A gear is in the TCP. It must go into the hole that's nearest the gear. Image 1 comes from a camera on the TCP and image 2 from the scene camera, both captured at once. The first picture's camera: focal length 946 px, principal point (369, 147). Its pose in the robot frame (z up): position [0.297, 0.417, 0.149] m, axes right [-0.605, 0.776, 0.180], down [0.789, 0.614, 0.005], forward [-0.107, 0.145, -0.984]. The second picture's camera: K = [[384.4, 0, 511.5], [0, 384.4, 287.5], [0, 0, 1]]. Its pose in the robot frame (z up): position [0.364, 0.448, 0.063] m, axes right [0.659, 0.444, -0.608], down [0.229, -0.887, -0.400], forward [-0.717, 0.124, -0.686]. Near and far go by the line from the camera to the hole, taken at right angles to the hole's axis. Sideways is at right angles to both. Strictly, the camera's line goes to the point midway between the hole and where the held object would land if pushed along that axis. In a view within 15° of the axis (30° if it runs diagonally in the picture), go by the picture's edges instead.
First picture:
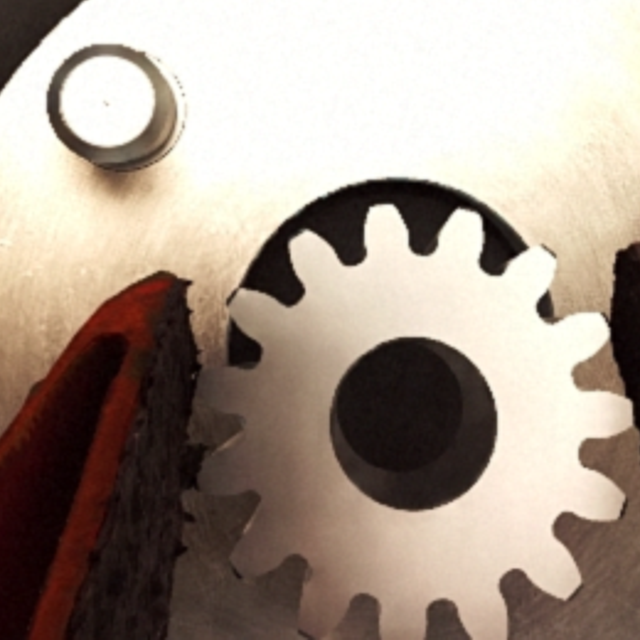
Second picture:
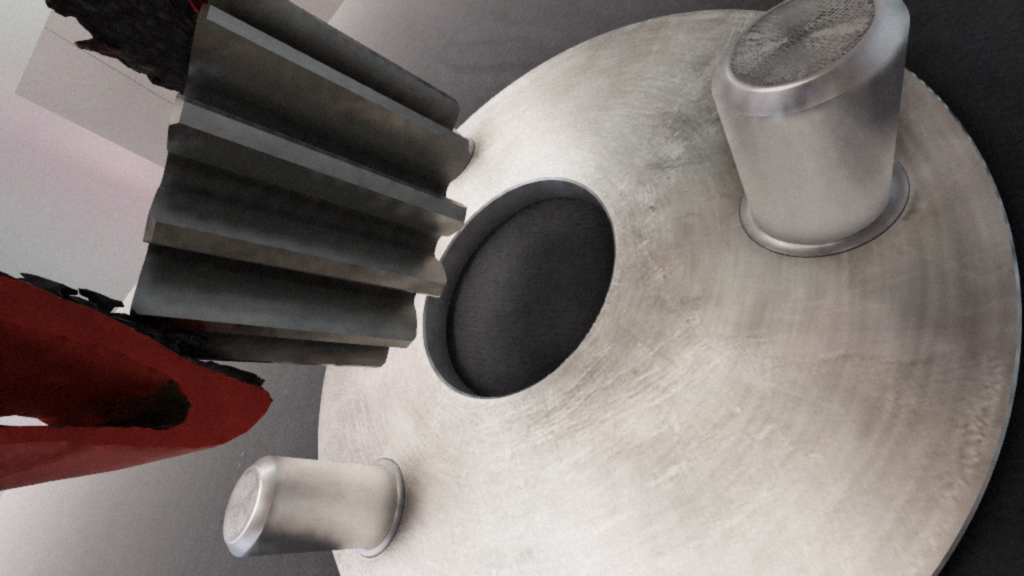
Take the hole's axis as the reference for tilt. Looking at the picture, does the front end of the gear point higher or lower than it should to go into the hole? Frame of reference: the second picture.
higher
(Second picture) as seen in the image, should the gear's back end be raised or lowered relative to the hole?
it should be raised.
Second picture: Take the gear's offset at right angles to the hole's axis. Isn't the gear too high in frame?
No
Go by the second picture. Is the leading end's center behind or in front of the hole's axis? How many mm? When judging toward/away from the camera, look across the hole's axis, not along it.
4.8 mm in front
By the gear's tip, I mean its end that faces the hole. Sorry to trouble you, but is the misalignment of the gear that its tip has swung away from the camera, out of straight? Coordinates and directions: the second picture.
No
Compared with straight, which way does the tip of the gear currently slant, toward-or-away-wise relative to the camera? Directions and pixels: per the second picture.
Toward the camera
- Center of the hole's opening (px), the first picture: (396, 346)
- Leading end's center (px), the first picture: (399, 405)
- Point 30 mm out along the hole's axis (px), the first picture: (448, 398)
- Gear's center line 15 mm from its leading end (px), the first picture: (407, 414)
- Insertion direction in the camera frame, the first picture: [-0.18, 0.00, 0.98]
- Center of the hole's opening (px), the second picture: (503, 277)
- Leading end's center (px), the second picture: (391, 228)
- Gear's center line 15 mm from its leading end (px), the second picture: (281, 195)
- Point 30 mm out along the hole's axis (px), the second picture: (388, 200)
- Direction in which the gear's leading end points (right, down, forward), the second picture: [0.74, 0.18, 0.64]
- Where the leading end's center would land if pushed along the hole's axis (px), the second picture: (507, 299)
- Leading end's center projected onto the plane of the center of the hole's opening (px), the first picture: (358, 352)
